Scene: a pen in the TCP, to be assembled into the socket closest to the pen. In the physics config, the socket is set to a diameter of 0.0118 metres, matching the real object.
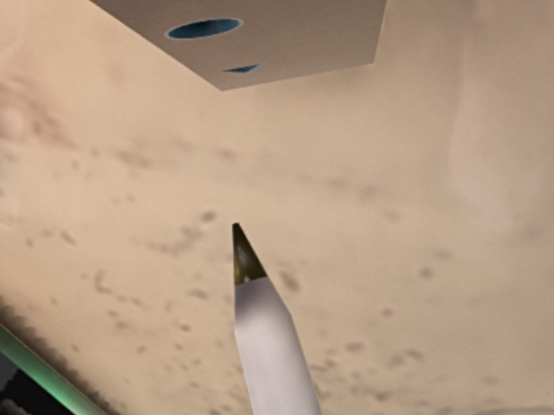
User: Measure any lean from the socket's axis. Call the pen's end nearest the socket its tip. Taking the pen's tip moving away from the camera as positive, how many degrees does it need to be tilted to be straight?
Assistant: -9°

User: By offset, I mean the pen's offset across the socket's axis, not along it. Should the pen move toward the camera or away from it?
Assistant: toward

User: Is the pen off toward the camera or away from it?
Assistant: away

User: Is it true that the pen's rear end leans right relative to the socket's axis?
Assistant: yes

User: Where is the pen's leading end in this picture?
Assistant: (235, 223)

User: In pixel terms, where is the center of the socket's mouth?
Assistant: (204, 29)

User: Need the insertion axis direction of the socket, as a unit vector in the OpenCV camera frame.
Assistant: [-0.16, -0.98, -0.07]

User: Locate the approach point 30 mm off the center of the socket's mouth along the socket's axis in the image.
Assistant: (234, 216)

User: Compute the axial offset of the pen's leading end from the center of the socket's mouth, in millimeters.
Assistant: 31 mm

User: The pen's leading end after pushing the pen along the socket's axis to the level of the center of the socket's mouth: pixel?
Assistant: (203, 31)
